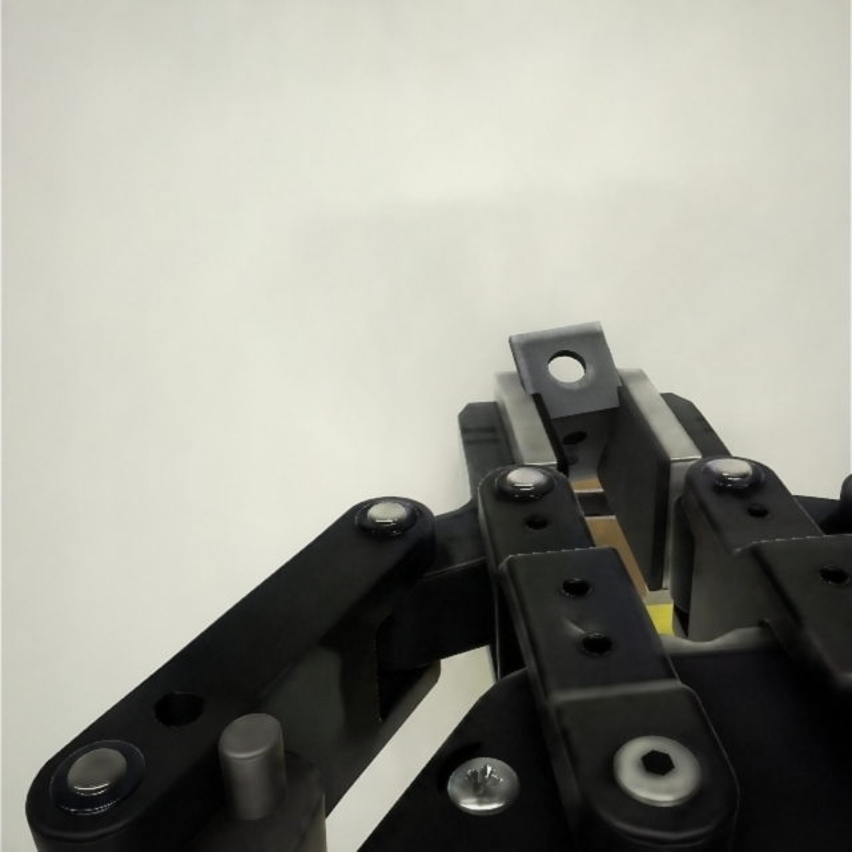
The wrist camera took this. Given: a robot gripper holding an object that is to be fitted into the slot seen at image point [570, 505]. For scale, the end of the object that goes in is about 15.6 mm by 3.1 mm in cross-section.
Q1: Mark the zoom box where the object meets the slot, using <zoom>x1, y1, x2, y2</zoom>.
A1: <zoom>410, 320, 660, 570</zoom>
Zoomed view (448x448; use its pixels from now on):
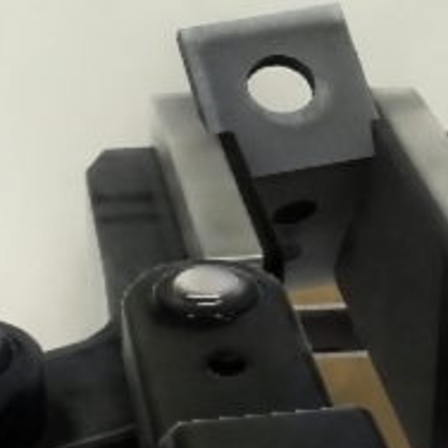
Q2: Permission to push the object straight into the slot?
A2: No. Swing the object's tail end 6° toward the viewer, pivoting on its leading end. Turn it 9° clockwise, as seen from its tail end. Shift the object 4 mm to the right and 6 mm away from the viewer. Then slide it straight in.
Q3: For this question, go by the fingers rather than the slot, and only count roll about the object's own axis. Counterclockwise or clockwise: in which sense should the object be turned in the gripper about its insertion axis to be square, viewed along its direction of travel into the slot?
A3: Clockwise
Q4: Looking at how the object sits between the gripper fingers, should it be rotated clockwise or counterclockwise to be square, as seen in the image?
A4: Clockwise
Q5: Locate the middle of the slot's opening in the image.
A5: [287, 332]
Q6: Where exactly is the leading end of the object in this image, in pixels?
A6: [265, 282]
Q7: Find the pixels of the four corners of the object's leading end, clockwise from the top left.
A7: [188, 283], [334, 256], [343, 282], [196, 309]
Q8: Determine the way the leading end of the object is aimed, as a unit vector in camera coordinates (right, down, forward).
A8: [-0.01, 0.48, 0.88]
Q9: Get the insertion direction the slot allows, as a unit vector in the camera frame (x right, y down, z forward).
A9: [0.03, 0.39, 0.92]
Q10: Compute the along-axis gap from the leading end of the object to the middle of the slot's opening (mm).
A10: 30
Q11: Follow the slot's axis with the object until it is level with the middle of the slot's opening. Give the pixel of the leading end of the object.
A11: [241, 367]
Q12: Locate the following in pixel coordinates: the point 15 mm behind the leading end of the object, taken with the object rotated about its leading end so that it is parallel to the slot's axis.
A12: [281, 229]
